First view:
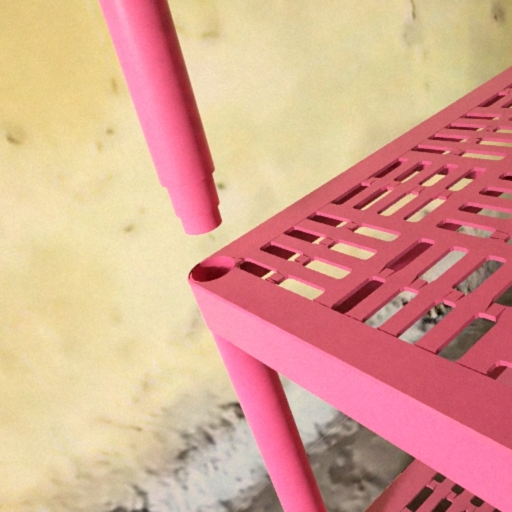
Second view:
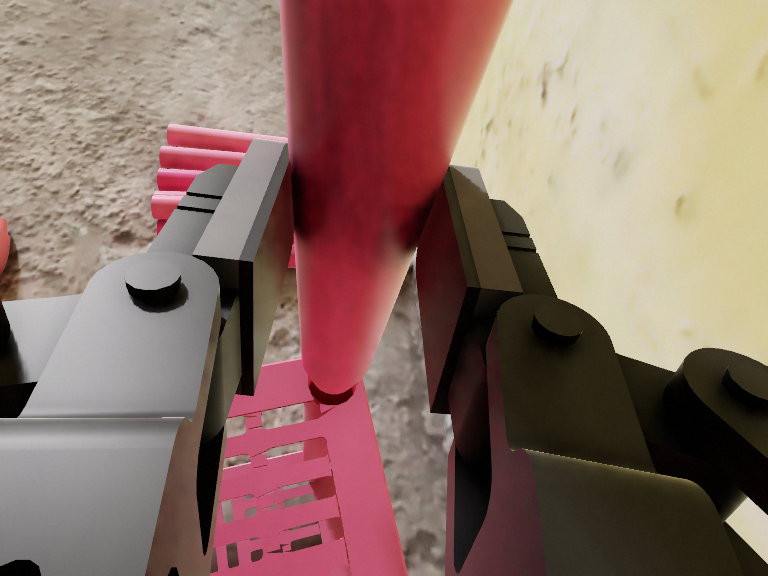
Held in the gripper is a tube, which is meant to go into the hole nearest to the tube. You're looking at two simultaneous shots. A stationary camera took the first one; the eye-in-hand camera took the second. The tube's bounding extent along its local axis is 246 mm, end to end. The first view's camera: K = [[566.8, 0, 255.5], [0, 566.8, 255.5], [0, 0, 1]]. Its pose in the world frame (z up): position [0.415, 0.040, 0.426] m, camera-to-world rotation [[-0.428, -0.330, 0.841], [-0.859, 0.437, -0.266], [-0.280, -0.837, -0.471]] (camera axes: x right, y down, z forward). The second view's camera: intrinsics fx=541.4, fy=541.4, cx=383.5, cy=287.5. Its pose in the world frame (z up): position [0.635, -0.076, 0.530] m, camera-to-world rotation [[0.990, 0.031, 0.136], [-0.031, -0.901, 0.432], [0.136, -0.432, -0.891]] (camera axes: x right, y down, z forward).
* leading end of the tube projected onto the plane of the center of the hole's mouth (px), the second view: (331, 387)
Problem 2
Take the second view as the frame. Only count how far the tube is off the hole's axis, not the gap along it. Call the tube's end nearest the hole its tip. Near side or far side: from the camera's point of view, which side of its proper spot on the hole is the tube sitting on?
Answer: Near side
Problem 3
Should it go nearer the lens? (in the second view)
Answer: No
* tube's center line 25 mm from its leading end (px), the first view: (187, 174)
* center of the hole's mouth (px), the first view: (213, 269)
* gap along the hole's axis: 23 mm
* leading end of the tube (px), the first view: (203, 225)
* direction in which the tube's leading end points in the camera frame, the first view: [0.23, 0.85, 0.47]
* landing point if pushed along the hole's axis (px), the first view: (218, 267)
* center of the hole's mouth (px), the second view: (332, 381)
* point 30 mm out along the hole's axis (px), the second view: (336, 359)
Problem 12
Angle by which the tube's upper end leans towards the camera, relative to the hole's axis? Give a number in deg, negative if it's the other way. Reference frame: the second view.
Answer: 3
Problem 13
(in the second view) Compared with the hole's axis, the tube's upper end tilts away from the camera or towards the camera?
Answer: towards
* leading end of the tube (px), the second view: (334, 371)
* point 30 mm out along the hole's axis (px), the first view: (191, 213)
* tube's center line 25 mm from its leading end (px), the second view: (336, 354)
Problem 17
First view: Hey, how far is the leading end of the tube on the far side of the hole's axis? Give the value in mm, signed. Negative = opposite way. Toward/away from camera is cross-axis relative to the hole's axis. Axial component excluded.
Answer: 0
